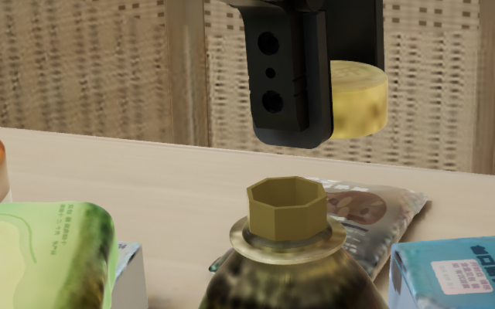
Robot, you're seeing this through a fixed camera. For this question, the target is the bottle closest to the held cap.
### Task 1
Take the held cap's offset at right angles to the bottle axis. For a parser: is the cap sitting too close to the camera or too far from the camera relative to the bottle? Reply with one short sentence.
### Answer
It is too close to the camera.

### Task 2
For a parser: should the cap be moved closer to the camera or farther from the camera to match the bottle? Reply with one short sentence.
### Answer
It should be moved farther from the camera.

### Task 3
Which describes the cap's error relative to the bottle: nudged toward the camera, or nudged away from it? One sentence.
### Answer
It's nudged toward the camera.

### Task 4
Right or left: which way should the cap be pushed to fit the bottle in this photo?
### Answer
It should be pushed to the left.

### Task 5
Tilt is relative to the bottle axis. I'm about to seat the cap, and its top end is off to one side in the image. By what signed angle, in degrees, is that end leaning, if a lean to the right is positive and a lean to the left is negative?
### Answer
2°

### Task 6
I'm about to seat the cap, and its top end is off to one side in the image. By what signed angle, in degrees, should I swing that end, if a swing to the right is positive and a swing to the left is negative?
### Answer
-2°
